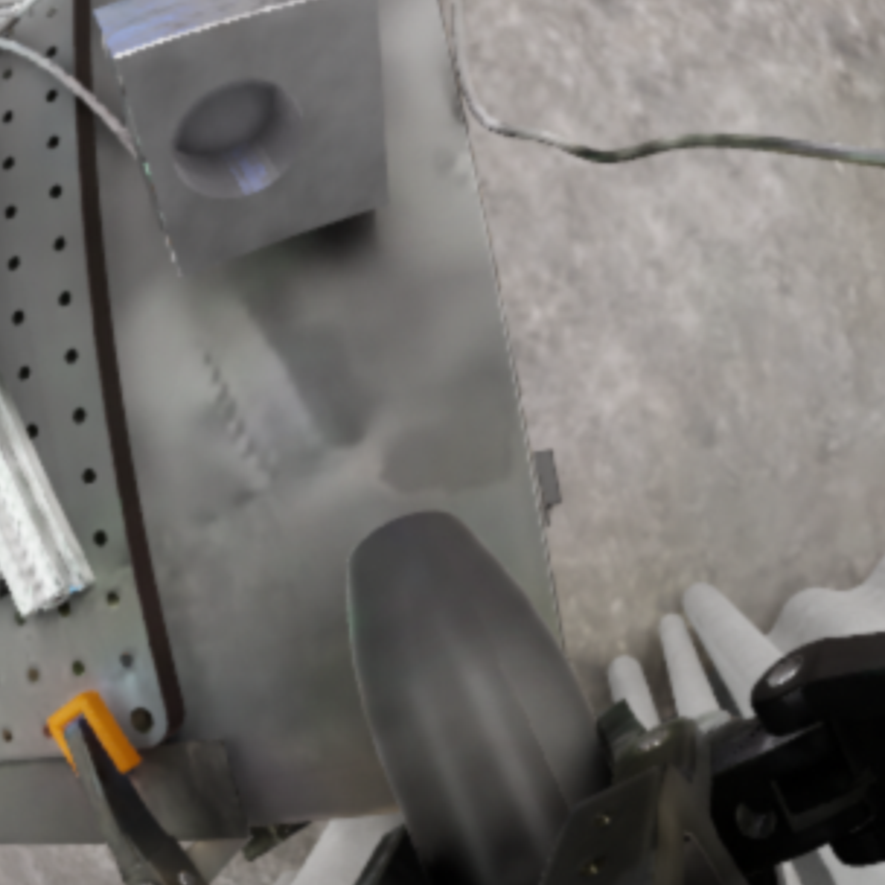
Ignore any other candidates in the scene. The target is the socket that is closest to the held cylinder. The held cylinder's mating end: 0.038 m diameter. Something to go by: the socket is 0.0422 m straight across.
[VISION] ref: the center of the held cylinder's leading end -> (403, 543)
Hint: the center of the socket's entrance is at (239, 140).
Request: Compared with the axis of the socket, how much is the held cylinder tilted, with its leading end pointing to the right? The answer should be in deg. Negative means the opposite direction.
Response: 5
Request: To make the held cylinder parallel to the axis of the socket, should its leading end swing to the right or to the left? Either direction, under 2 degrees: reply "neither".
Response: left
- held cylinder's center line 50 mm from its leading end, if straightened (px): (526, 762)
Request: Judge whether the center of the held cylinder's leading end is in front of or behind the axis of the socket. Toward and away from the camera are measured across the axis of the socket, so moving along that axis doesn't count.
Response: behind
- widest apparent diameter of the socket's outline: 138 px
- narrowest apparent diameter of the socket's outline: 110 px
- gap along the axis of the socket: 145.8 mm
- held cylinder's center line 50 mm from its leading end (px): (502, 774)
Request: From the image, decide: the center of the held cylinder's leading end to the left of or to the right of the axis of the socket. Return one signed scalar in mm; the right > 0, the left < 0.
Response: -13.9
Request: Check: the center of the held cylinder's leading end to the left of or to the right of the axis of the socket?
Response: left
